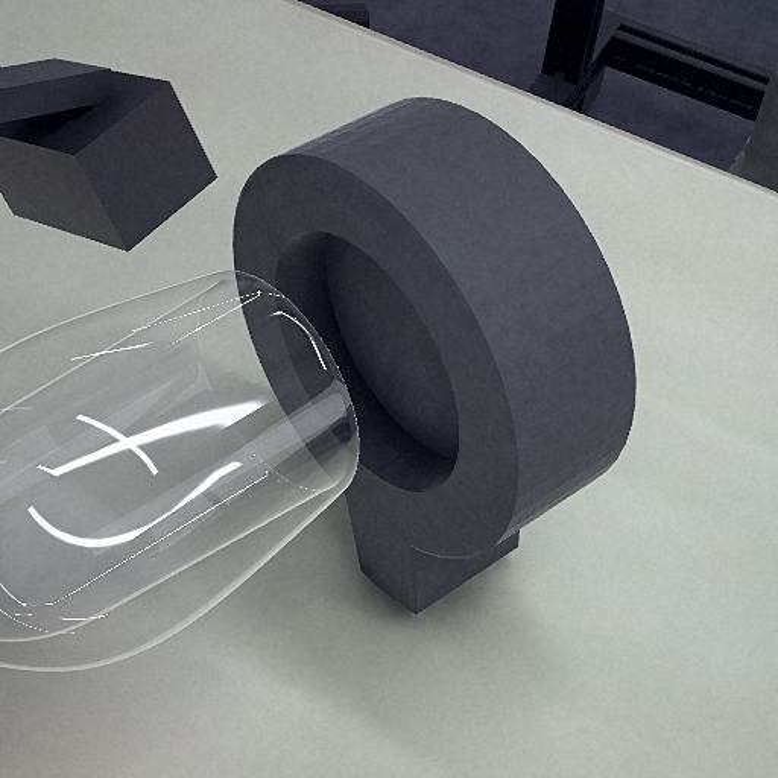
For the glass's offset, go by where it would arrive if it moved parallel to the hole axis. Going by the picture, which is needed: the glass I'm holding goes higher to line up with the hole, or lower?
lower

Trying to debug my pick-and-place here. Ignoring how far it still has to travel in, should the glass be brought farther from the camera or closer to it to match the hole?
Farther

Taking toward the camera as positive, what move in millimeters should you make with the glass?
-2.4 mm

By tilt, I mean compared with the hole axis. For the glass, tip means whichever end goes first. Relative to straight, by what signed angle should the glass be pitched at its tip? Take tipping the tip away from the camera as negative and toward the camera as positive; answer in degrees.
+5°

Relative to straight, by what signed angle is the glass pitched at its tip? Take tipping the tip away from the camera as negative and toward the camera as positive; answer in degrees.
-5°

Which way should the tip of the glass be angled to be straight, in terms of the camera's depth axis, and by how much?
Toward the camera, 5°
